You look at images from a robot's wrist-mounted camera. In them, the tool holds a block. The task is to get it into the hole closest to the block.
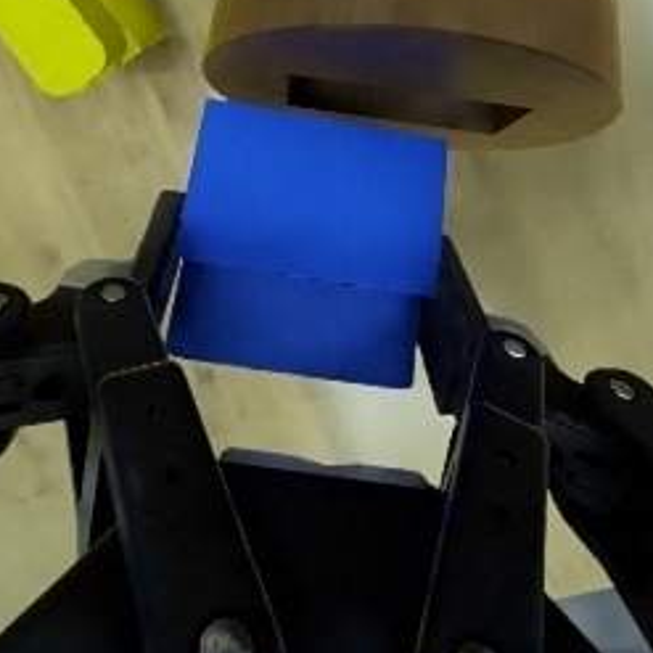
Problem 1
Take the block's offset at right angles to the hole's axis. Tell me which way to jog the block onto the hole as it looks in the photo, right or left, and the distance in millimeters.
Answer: Right, 20.8 millimeters
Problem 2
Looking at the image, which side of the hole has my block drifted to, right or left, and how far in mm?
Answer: Left, 20.8 mm
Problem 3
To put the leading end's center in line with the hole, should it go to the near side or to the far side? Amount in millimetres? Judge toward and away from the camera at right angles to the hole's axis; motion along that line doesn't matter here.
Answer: Unclear from this view: somewhere between 7.0 mm to the near side and 4.0 mm to the far side. I'd look again from closer, or from another side.
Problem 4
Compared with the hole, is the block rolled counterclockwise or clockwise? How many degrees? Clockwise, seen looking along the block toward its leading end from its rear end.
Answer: 5° clockwise
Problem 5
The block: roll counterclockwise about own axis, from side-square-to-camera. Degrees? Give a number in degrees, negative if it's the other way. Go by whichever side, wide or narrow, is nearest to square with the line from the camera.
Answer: -6
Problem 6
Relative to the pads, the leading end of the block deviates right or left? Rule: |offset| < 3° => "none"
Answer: none
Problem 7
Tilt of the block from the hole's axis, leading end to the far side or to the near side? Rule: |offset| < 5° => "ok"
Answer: ok
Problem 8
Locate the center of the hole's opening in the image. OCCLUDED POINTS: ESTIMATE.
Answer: (398, 107)
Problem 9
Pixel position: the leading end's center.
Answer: (321, 130)
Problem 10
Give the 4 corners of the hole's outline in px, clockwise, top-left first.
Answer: (284, 73), (535, 108), (494, 135), (286, 105)
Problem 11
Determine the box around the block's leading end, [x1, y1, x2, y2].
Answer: [206, 97, 449, 157]
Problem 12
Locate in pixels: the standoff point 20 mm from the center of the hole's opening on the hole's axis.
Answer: (392, 179)
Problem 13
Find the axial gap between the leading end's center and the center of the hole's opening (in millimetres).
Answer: 8.9
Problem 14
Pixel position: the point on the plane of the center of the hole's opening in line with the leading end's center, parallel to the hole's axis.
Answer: (325, 99)
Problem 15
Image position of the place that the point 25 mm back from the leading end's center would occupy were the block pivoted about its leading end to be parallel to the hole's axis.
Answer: (308, 222)
